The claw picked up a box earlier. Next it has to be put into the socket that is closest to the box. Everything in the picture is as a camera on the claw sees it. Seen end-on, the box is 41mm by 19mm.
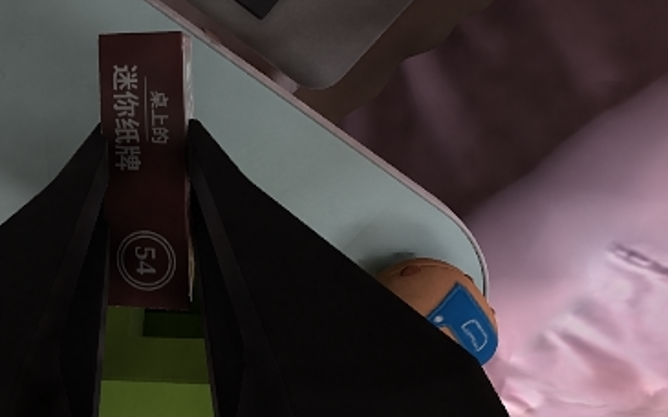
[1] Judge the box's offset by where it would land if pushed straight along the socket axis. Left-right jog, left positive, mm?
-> -3.0 mm
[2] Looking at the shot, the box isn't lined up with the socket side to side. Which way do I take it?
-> Right
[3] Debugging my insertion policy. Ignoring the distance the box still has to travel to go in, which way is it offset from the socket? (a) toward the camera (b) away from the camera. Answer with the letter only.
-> a
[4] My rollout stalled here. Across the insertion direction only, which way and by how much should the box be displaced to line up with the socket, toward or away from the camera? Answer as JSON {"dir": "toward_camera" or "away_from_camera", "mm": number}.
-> {"dir": "away_from_camera", "mm": 27.3}
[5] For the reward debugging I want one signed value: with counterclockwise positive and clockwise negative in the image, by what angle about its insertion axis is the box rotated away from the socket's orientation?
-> -4°
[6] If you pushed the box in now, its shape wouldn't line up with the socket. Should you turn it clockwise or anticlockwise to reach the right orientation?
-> Turn it anticlockwise.
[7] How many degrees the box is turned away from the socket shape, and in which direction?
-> 4° clockwise
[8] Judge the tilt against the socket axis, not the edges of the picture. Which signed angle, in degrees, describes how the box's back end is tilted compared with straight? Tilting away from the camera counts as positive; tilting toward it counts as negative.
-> +14°
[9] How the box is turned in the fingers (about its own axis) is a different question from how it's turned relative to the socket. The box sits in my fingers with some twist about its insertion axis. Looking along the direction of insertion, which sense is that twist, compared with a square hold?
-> Clockwise
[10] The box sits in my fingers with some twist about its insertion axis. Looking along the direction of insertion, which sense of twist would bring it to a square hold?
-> Counterclockwise
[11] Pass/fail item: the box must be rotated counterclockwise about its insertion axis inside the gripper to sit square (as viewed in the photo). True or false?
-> True
